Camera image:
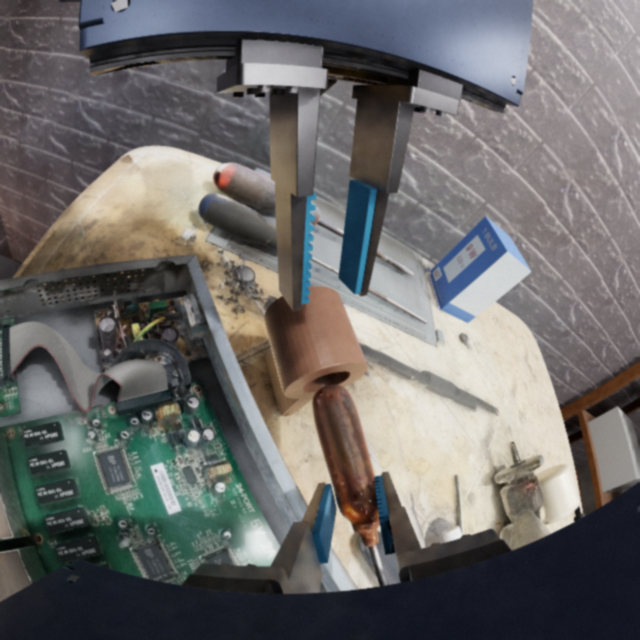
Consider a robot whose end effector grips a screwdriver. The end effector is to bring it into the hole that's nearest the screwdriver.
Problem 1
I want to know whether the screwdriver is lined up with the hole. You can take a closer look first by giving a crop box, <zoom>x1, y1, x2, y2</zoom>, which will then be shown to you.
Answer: <zoom>230, 340, 440, 550</zoom>
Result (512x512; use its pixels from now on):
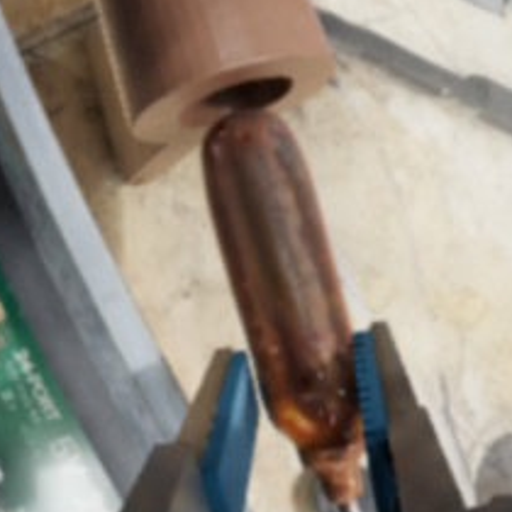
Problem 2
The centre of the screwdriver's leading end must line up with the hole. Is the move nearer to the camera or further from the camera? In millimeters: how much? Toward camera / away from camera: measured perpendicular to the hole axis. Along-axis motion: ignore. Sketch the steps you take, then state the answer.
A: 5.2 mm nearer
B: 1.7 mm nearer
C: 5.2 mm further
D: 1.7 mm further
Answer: Leading end at (238, 118), hole at (235, 103)
Gap along the axis ≈ 2.4 mm
Pushed straight in, it lands at (235, 109)
Its miss has a component of 6.0 px further from the camera
Scale that way ≈ 1.16 px/mm
Offset = 6.0 / 1.16 = 5.2 mm
Final answer: A
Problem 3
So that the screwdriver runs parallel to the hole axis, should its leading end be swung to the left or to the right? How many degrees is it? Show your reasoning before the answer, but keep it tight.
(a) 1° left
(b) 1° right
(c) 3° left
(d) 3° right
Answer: Leading end at (238, 118)
50 mm back along its center line: (293, 317)
If it were straight, that would be at (305, 318)
The difference has a component of 10.6 px to the left
At about 4.62 px/mm, that's 10.6 / 4.62 = 2.3 mm
Its back end leans asin(2.3 / 50) = 3° that way, so its leading end points to the right
Final answer: c
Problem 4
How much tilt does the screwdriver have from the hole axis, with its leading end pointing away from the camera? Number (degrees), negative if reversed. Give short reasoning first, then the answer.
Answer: If it were straight, the screwdriver would be seen about 75° from end-on
It's seen about 63° from end-on
Its back end leans 75 - 63 = 12° nearer to the camera, so its leading end points further from the camera
Final answer: 12
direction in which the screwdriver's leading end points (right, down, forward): [-0.22, -0.74, 0.64]
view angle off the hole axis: 74°
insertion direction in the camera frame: [-0.29, -0.84, 0.46]
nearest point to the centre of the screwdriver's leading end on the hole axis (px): (238, 112)
